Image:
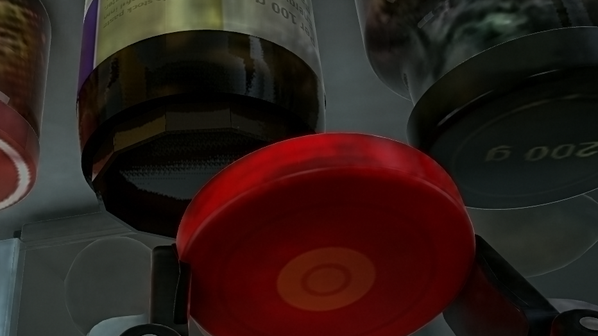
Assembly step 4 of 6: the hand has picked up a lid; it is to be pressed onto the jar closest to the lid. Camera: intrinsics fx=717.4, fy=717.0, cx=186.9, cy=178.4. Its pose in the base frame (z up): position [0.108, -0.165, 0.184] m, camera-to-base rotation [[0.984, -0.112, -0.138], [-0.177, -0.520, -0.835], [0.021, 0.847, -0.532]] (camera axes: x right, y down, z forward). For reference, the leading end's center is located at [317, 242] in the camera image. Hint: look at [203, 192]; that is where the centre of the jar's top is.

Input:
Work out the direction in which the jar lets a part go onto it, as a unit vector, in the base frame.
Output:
[0.00, 0.00, -1.00]
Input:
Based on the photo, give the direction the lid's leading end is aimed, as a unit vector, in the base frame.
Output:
[-0.06, -0.27, -0.96]
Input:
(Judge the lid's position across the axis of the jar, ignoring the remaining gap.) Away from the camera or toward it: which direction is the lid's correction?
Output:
Away from the camera.
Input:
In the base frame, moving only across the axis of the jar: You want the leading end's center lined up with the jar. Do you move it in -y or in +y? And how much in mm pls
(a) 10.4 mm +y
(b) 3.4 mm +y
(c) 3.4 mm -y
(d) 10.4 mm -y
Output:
d
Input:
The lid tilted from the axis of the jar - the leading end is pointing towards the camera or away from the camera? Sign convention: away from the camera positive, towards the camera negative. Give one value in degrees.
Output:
16
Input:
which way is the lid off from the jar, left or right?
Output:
right
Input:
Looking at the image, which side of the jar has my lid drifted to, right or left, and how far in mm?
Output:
Right, 26.5 mm
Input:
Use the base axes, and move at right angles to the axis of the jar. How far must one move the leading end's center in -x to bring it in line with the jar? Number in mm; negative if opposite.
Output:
27.1
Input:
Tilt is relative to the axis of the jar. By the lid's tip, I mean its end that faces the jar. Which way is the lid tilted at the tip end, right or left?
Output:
Left
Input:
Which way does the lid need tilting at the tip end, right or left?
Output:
Right
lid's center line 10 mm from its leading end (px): [325, 276]
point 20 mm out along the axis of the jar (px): [205, 262]
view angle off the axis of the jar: 59 degrees
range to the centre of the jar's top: 18.7 cm
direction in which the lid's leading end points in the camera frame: [-0.03, -0.67, 0.74]
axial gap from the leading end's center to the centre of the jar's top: 22.8 mm
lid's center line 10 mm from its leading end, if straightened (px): [322, 283]
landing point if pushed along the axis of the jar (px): [306, 158]
